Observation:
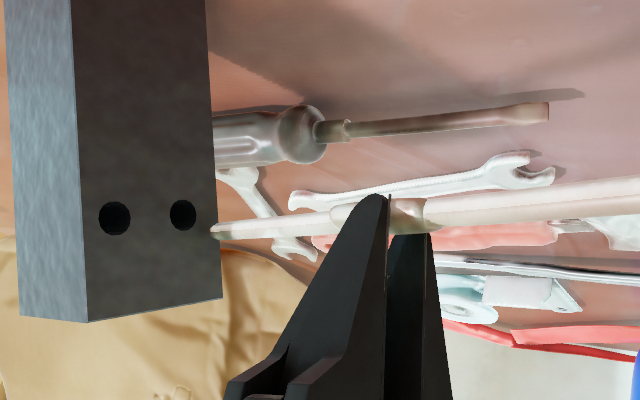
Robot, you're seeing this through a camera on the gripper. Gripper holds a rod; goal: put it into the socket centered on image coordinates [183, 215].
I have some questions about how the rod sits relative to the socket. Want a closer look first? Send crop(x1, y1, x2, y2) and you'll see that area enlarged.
crop(120, 140, 320, 340)
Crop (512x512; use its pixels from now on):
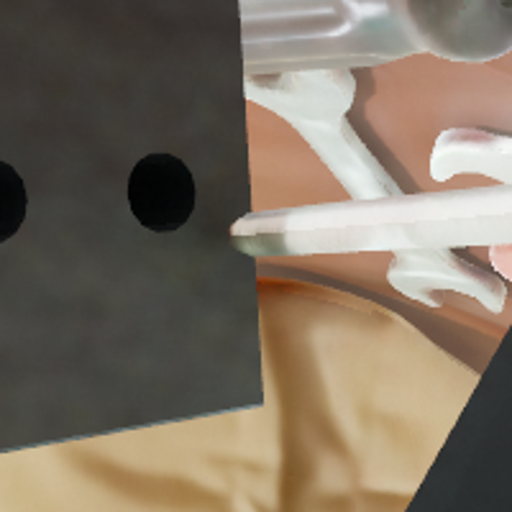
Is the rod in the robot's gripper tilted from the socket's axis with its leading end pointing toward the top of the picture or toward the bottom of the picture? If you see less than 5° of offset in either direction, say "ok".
ok
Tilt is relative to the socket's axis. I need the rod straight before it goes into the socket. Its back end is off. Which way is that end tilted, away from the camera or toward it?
Toward the camera.
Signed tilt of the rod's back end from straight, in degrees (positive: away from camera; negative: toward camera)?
-13°
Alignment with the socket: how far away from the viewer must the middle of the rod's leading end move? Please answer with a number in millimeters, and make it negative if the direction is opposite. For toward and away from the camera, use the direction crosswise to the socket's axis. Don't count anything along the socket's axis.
-8
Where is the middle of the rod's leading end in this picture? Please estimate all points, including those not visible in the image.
(239, 235)
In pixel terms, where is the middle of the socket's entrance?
(162, 192)
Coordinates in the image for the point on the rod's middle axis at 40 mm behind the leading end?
(455, 218)
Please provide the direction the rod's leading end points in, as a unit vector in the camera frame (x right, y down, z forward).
[-0.58, 0.08, 0.81]
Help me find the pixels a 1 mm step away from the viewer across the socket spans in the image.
8.4
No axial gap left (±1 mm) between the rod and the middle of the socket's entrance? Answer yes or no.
yes
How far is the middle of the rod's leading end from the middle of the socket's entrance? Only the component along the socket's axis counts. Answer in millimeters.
1 mm
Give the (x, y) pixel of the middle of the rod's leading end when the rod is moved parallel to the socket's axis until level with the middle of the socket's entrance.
(232, 236)
